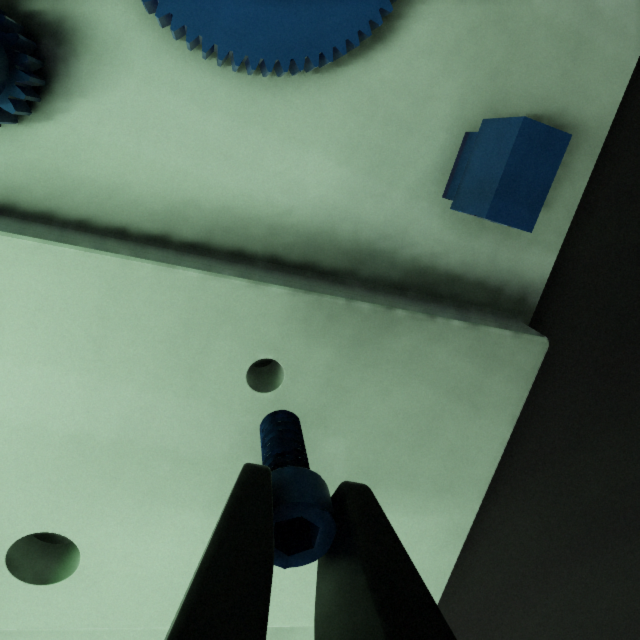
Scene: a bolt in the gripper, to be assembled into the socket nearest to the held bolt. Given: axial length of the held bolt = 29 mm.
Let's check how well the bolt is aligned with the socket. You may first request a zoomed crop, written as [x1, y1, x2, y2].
[170, 300, 430, 560]
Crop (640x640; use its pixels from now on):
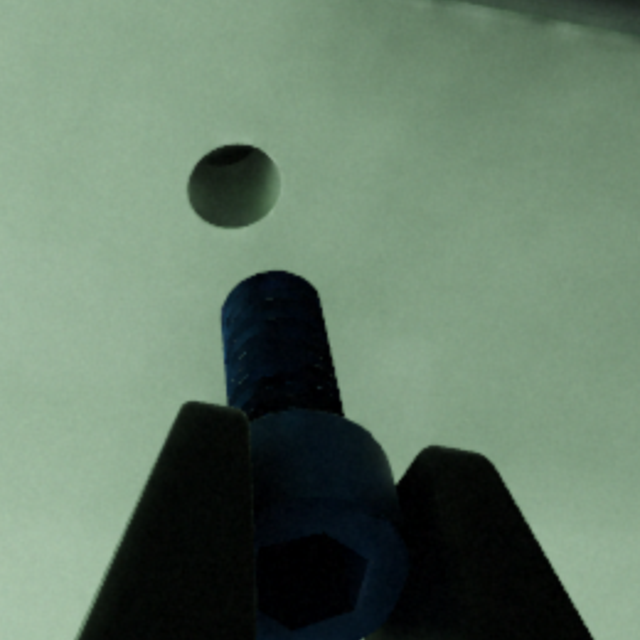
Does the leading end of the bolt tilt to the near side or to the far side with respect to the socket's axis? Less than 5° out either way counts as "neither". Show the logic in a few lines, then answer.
If it were straight, the bolt would be seen about 34° from end-on
It's seen about 34° from end-on
Its rear end leans 34 - 34 = 0°
Final answer: neither
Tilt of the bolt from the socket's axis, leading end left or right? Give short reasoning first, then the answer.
Leading end at (270, 309)
20 mm back along its center line: (292, 482)
If it were straight, that would be at (312, 476)
The difference has a component of 20.9 px left
At about 15.43 px/mm, that's 20.9 / 15.43 = 1.4 mm
Its rear end leans asin(1.4 / 20) = 4° that way, so its leading end points right
Final answer: right
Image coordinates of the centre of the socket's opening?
(235, 187)
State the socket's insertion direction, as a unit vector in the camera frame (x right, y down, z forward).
[-0.21, -0.35, 0.91]
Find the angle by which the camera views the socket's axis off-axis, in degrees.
28
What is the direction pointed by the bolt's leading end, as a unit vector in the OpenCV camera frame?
[-0.15, -0.37, 0.92]
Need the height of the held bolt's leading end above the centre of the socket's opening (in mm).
22.5
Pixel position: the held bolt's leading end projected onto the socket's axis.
(266, 313)
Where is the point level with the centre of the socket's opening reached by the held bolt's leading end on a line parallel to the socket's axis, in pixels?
(239, 184)
